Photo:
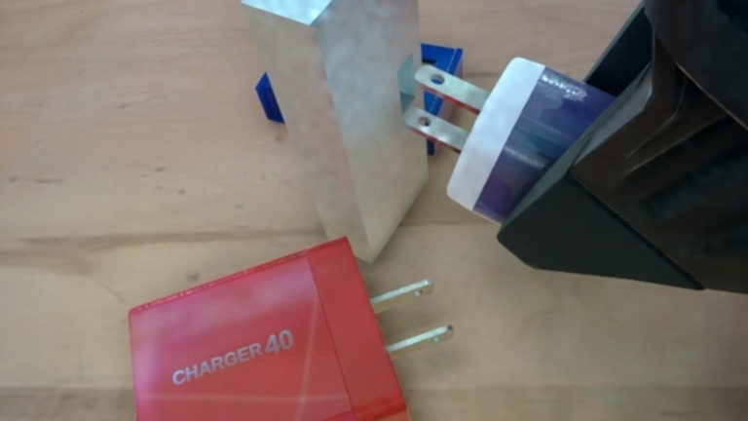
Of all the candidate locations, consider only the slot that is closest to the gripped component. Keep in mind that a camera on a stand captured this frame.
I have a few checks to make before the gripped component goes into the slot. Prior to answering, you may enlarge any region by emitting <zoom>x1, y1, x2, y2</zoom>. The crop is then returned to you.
<zoom>340, 0, 610, 270</zoom>
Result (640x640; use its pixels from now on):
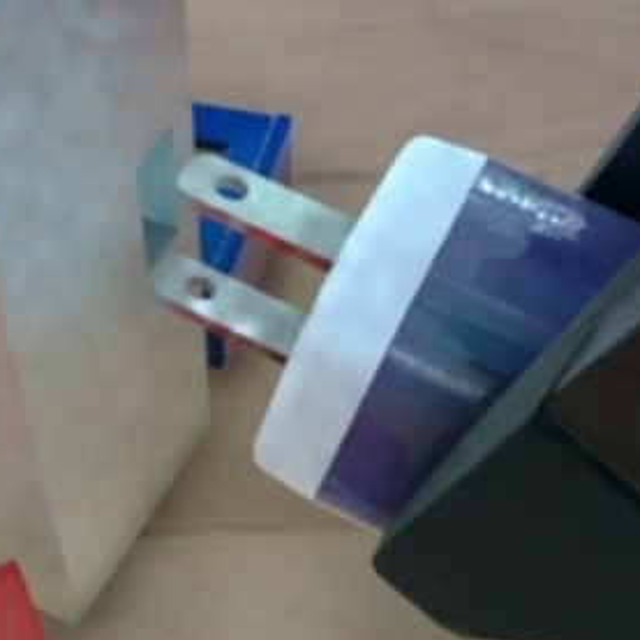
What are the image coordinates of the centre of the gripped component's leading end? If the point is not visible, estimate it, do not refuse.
(168,224)
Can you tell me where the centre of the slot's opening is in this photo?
(159,201)
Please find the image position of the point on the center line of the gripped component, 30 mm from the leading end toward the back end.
(464,364)
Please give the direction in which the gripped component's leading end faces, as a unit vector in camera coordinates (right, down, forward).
[-0.88, -0.45, 0.16]
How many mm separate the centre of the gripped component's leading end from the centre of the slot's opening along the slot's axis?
4.2 mm
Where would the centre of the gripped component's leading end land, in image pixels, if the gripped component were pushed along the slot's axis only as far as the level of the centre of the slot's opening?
(129,210)
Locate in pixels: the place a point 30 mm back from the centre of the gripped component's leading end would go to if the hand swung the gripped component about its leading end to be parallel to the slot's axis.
(474,334)
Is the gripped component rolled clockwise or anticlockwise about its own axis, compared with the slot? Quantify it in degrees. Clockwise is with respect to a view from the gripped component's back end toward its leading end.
clockwise, 10°
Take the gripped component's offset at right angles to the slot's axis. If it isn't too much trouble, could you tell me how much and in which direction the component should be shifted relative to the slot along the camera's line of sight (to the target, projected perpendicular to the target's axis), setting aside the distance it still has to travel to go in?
6.1 mm away from the camera
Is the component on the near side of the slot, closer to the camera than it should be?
Yes
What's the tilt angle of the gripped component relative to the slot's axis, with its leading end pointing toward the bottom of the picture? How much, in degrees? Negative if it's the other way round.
-5
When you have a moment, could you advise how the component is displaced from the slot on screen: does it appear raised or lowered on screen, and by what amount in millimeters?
Lowered, 1.8 mm
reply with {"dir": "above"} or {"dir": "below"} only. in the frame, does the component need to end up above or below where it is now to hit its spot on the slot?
{"dir": "above"}
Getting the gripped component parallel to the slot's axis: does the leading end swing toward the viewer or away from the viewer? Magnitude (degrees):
away, 11°
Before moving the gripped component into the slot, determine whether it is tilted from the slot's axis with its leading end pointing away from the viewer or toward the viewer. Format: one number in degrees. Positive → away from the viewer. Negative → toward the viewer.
-11
